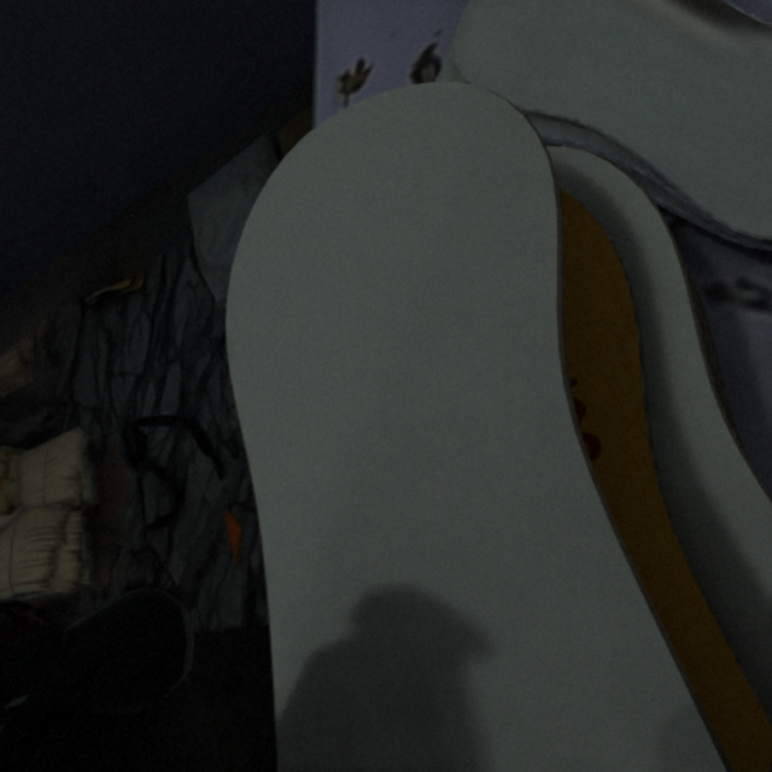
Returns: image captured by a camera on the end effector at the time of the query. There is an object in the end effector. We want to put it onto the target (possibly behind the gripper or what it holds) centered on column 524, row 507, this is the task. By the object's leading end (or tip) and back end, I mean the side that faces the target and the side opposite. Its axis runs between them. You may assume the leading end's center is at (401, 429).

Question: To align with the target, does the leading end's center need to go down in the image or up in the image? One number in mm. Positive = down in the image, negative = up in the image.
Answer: 3.0

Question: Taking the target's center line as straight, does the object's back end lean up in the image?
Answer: Yes

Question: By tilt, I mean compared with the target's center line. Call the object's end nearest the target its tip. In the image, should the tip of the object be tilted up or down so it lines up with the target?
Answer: up

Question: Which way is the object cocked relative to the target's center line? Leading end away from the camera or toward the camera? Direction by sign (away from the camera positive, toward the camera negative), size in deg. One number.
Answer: 1.4

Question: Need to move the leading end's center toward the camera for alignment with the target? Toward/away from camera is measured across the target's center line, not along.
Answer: Yes

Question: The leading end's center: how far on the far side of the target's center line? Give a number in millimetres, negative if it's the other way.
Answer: 4.6
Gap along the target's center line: 51.9 mm
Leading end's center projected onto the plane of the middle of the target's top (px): (513, 487)
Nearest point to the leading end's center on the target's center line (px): (413, 455)
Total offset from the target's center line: 5.5 mm
